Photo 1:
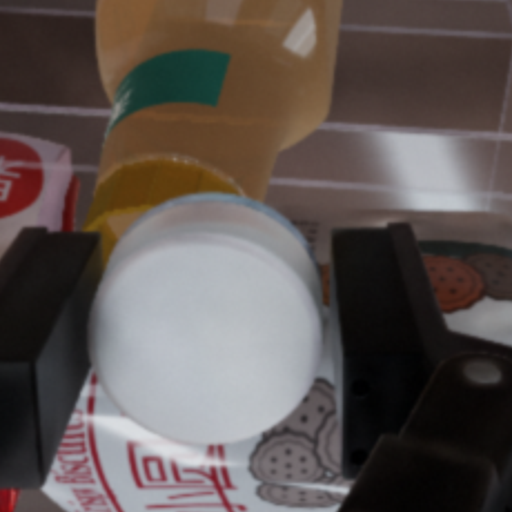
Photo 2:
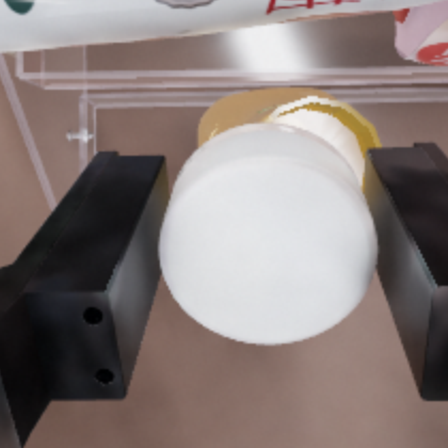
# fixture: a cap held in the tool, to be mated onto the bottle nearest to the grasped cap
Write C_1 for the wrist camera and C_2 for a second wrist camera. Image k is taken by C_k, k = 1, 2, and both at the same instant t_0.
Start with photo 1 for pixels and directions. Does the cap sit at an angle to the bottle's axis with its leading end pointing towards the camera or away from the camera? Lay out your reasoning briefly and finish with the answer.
If it were straight, the cap would be seen about 53° from end-on
It's seen about 28° from end-on
Its rear end leans 53 - 28 = 25° towards the camera, so its leading end points away from the camera
=> Away
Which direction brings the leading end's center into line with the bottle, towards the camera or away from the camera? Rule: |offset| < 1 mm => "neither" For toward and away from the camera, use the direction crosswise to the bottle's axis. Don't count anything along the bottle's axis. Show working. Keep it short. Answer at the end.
Leading end at [213, 293], bottle at [160, 263]
Gap along the axis ≈ 13.3 mm
Pushed straight on, it lands at [225, 236]
Its miss has a component of 40.6 px towards the camera
Scale that way ≈ 3.35 px/mm
Offset = 40.6 / 3.35 = 12.1 mm
=> Away
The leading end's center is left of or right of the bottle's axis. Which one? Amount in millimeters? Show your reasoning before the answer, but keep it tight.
Leading end at [213, 293], bottle at [160, 263]
Gap along the axis ≈ 13.3 mm
Pushed straight on, it lands at [225, 236]
Its miss has a component of 57.3 px right
Scale that way ≈ 5.17 px/mm
Offset = 57.3 / 5.17 = 11.1 mm
=> 11.1 mm right
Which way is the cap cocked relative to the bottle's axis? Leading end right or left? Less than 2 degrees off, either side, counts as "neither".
neither
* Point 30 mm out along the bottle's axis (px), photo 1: [122, 401]
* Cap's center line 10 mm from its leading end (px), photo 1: [208, 322]
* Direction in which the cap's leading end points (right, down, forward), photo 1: [-0.02, -0.23, 0.97]
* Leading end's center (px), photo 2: [266, 212]
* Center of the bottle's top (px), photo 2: [317, 166]
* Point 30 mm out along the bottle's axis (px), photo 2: [352, 164]
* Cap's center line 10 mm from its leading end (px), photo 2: [267, 238]
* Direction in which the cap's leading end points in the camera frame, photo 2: [0.03, -0.35, 0.94]
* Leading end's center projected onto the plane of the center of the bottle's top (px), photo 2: [260, 208]
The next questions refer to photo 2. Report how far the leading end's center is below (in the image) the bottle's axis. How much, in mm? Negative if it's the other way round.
9.6
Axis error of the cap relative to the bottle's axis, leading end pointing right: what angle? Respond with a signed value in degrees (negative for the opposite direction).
5
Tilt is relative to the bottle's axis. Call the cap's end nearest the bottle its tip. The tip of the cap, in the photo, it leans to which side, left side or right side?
right
